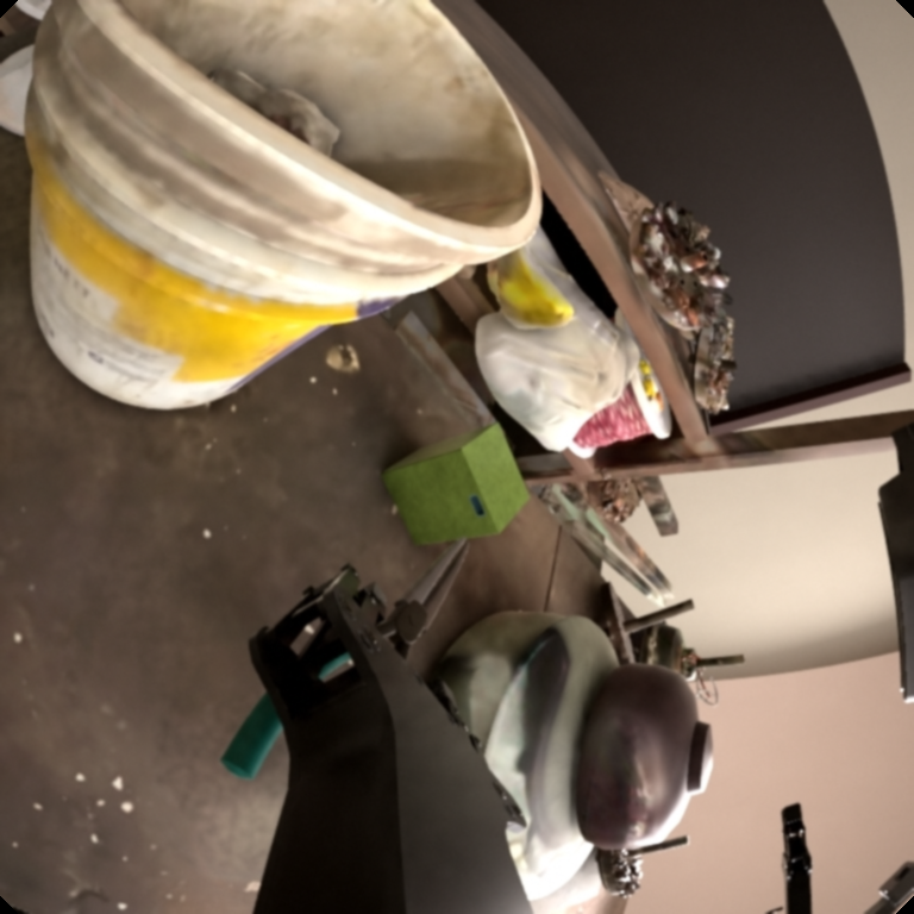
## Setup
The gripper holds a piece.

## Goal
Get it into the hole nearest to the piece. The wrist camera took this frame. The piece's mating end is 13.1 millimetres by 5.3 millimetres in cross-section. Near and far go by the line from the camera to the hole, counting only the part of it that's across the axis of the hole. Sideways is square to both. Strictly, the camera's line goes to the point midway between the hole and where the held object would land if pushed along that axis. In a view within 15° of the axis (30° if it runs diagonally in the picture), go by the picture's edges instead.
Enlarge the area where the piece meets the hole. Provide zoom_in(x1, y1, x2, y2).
zoom_in(390, 440, 530, 580)
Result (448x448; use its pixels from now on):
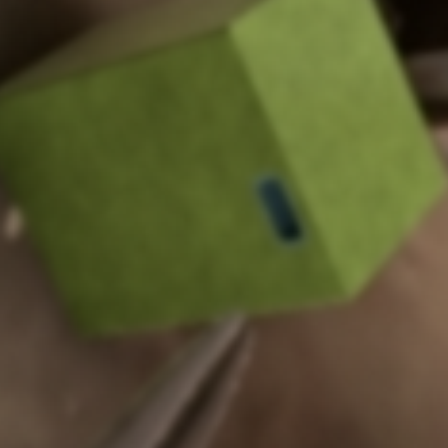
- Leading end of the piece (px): (242, 321)
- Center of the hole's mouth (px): (280, 210)
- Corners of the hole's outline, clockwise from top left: (254, 182), (278, 177), (306, 238), (281, 243)
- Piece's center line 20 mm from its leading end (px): (208, 371)
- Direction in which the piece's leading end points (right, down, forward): [0.32, -0.27, 0.91]
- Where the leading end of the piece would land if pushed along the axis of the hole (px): (308, 253)
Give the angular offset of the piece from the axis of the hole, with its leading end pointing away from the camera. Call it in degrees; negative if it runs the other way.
+14
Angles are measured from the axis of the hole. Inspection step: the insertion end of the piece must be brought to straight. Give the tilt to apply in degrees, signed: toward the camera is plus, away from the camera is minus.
14°
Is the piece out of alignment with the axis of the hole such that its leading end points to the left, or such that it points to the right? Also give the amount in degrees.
4° left
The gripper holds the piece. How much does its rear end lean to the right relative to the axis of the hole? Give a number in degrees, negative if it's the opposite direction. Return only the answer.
+4
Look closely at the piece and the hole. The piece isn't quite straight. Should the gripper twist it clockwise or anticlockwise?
clockwise
